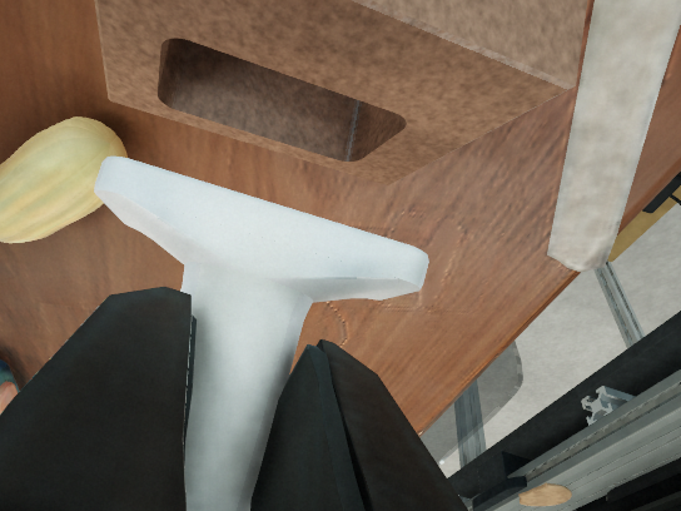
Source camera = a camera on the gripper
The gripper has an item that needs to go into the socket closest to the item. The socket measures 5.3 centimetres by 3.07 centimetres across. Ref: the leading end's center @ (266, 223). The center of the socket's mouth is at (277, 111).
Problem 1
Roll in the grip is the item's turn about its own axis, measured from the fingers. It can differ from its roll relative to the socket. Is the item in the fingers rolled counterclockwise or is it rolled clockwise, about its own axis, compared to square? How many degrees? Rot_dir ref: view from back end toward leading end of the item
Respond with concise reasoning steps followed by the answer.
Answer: Across its leading end, its midline runs from (119, 178) to (407, 266)
Square in the fingers, that would run from (115, 168) to (394, 269)
So it's rolled about 12° counterclockwise
Final answer: Counterclockwise, 12 degrees
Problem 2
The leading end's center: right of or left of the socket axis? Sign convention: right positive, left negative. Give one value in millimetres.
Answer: 2.1
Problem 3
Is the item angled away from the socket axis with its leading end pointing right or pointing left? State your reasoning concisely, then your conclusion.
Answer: Leading end at (266, 223)
30 mm back along its center line: (213, 406)
If it were straight, that would be at (230, 410)
The difference has a component of 17.5 px left
At about 6.48 px/mm, that's 17.5 / 6.48 = 2.7 mm
Its back end leans asin(2.7 / 30) = 5° that way, so its leading end points right
Final answer: Right
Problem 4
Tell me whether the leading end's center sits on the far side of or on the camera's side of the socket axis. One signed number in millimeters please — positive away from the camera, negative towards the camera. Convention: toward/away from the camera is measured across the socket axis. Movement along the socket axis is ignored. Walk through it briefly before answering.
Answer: Leading end at (266, 223), socket at (277, 111)
Gap along the axis ≈ 32.8 mm
Pushed straight in, it lands at (303, 34)
Its miss has a component of 79.6 px towards the camera
Scale that way ≈ 2.77 px/mm
Offset = 79.6 / 2.77 = 28.7 mm
Final answer: -28.7
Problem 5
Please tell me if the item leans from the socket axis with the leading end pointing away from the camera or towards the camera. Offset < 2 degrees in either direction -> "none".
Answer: none
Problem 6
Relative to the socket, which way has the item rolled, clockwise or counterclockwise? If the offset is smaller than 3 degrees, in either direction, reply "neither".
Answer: Counterclockwise
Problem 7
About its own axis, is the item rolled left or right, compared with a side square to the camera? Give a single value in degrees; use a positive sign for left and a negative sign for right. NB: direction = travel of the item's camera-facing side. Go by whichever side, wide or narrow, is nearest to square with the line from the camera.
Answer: 0
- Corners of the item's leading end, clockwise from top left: (96, 146), (441, 252), (382, 276), (136, 201)
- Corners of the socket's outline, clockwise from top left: (162, 31), (415, 120), (353, 164), (156, 103)
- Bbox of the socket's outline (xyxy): [156, 31, 415, 164]
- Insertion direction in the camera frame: [0.18, -0.98, 0.09]
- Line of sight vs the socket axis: 64 degrees
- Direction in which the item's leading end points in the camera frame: [0.27, -0.96, 0.10]
